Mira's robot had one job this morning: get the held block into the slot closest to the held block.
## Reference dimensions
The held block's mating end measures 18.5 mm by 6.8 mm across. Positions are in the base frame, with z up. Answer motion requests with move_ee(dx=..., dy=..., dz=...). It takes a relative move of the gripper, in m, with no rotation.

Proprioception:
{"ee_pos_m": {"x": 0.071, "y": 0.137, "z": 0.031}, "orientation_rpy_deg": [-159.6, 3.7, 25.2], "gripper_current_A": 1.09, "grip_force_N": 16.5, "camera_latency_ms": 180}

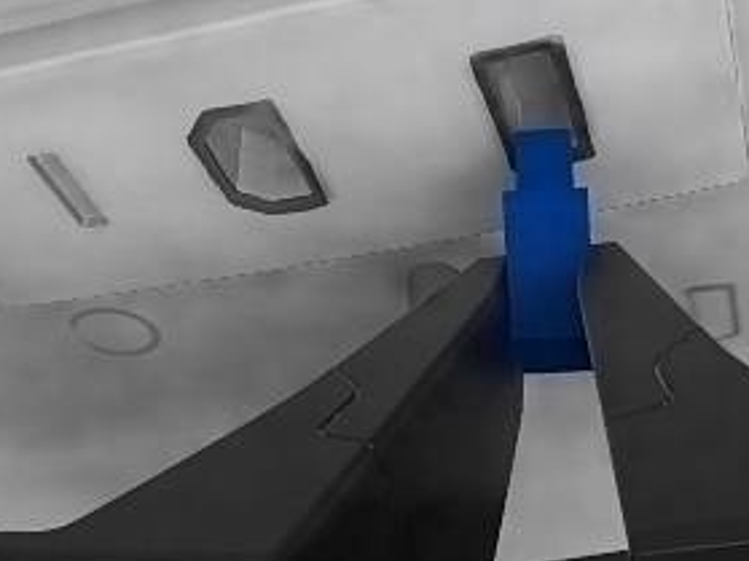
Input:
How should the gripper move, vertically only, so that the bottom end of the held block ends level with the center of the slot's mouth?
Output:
move_ee(dx=0.000, dy=0.000, dz=-0.002)
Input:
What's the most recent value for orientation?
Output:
[-159.6, 3.7, 25.2]
